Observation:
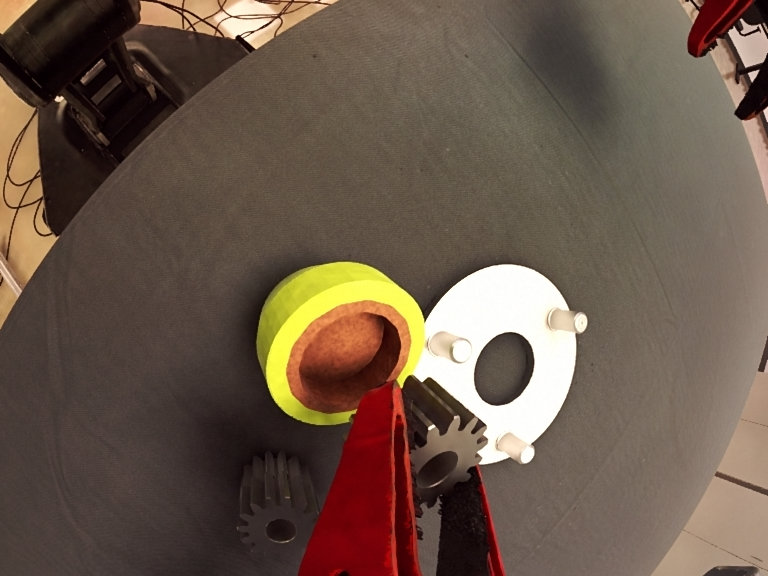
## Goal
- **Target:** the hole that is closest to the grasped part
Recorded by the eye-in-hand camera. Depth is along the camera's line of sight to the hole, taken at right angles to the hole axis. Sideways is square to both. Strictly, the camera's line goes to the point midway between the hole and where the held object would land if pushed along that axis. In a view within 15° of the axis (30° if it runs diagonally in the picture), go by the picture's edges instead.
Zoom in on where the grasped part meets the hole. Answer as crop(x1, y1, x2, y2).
crop(190, 260, 500, 570)
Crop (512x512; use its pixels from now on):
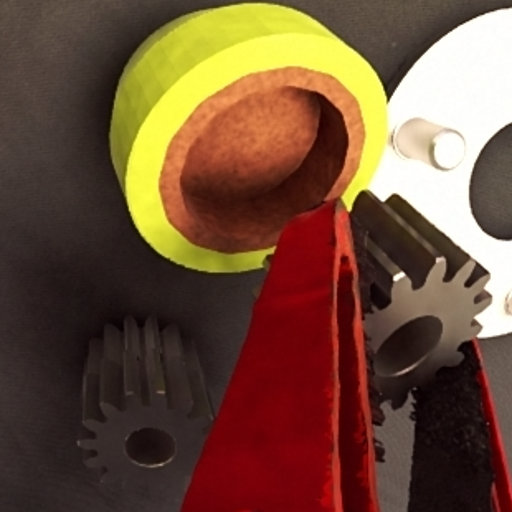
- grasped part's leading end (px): (342, 271)
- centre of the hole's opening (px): (268, 168)
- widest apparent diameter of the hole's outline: 182 px
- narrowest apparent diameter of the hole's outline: 134 px
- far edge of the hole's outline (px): (304, 217)
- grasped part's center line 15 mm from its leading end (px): (379, 314)
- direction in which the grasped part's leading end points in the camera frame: [-0.47, -0.32, 0.83]
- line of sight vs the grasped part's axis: 50°
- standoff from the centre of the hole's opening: 28 mm
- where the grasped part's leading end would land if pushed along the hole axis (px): (286, 196)
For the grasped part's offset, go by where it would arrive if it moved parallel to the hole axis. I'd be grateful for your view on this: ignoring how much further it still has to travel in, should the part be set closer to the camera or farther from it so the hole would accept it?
closer
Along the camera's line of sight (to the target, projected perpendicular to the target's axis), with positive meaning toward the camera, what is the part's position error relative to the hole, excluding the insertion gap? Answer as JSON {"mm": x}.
{"mm": -11}
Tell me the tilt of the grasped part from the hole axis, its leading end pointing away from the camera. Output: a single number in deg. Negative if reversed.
+5
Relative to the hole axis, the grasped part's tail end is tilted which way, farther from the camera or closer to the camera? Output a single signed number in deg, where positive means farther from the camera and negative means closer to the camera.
-5
